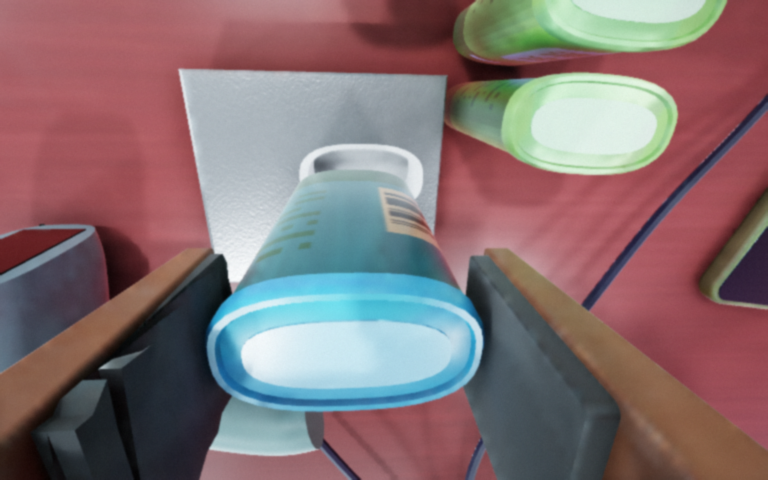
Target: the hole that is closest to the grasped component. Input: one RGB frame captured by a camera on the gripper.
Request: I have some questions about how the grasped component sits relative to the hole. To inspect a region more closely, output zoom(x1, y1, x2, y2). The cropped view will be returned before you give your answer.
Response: zoom(240, 100, 600, 460)
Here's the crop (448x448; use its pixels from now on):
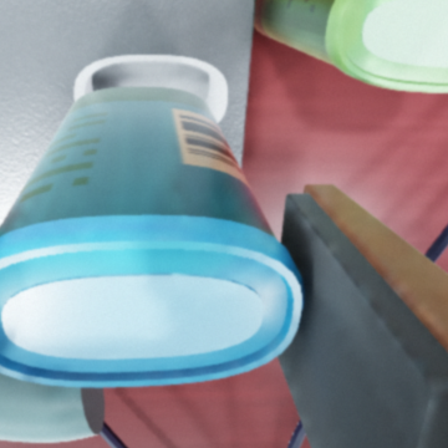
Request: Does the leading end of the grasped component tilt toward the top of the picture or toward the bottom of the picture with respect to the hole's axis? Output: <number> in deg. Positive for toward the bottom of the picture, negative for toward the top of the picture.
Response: 0
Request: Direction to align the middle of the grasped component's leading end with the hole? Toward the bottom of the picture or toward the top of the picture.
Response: up
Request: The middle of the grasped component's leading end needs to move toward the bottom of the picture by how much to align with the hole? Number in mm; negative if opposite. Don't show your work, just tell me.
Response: -3.3
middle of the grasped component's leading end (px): (141, 124)
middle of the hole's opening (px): (151, 98)
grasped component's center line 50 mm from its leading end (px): (138, 210)
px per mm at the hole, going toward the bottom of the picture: 3.2
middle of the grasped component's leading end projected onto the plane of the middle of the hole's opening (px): (142, 108)
